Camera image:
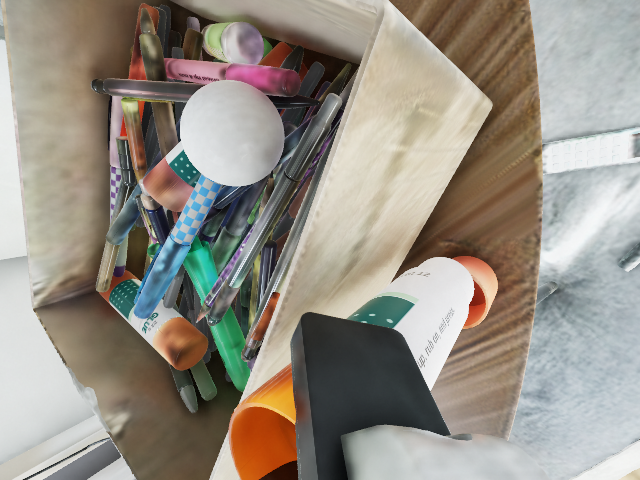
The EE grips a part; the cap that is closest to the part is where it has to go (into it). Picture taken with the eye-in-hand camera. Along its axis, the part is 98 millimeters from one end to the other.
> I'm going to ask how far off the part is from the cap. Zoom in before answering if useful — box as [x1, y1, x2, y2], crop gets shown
[380, 210, 550, 380]
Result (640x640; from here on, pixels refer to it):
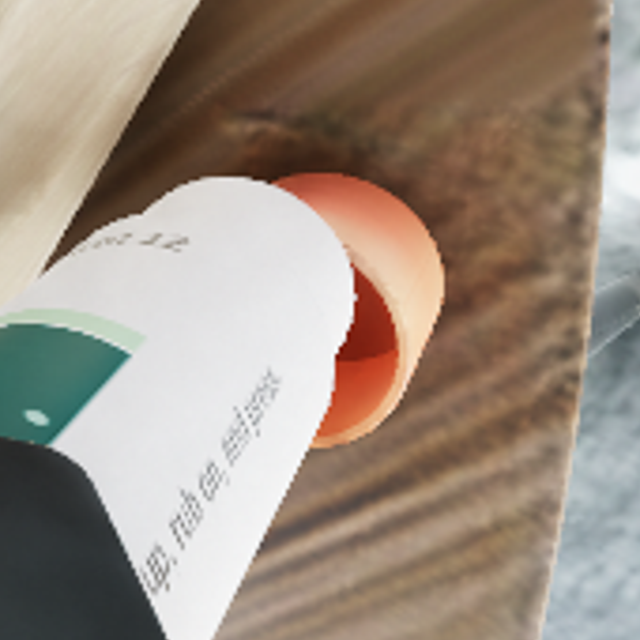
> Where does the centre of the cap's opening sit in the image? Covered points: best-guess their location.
(278, 336)
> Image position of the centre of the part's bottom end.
(235, 282)
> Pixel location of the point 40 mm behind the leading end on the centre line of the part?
(107, 436)
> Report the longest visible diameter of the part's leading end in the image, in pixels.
234 px
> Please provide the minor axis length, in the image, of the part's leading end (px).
200 px
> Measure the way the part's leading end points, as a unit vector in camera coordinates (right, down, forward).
[0.57, -0.20, 0.80]
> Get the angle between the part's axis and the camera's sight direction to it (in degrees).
24°
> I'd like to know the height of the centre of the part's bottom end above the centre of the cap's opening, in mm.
6.1 mm
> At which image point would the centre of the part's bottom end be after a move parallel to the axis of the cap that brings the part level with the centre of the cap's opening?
(251, 266)
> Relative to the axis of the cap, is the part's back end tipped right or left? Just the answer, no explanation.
Right
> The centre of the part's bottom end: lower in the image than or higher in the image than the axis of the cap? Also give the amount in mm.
Higher, 7.5 mm
